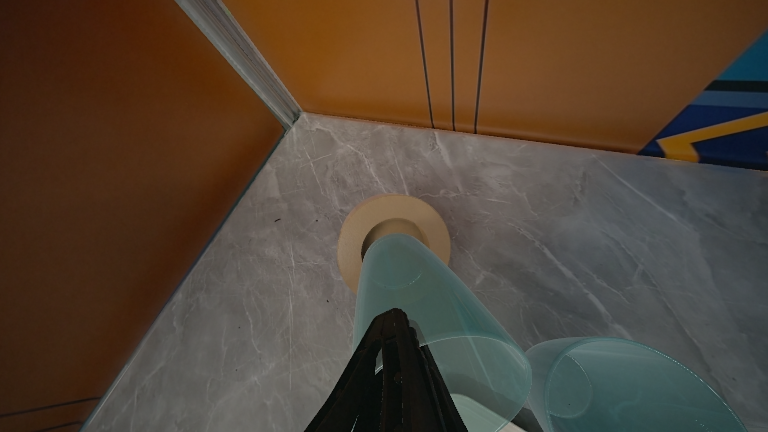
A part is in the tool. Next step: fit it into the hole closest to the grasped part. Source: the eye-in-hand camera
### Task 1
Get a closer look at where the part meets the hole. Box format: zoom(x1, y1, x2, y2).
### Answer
zoom(260, 170, 440, 350)
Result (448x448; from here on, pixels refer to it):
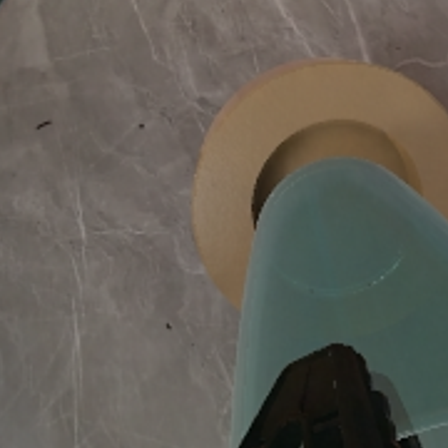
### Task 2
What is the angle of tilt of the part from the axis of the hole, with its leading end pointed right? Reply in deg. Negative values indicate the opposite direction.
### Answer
1
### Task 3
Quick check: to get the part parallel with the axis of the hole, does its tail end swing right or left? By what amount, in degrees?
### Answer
1 deg right
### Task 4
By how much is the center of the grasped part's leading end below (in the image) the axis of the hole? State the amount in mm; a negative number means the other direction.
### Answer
5.3
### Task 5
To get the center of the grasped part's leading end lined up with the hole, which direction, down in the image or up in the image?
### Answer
up
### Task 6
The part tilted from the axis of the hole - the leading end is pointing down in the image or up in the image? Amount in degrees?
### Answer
12 deg up
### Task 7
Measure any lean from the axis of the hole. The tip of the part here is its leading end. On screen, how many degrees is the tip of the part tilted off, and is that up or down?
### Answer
12°, up
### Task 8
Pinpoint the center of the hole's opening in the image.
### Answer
(339, 205)
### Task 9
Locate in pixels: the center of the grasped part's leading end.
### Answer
(336, 227)
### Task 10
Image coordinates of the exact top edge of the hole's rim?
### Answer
(339, 119)
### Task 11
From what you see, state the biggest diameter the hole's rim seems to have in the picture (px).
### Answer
175
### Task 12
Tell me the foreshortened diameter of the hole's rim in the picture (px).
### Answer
164
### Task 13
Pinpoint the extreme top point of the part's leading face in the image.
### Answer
(339, 155)
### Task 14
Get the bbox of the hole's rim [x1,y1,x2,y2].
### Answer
[251, 119, 422, 288]
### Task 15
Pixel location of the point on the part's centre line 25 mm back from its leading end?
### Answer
(350, 268)
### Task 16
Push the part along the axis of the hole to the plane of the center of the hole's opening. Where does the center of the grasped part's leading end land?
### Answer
(331, 219)
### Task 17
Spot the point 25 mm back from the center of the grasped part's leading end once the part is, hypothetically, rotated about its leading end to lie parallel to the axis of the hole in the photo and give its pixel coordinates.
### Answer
(352, 253)
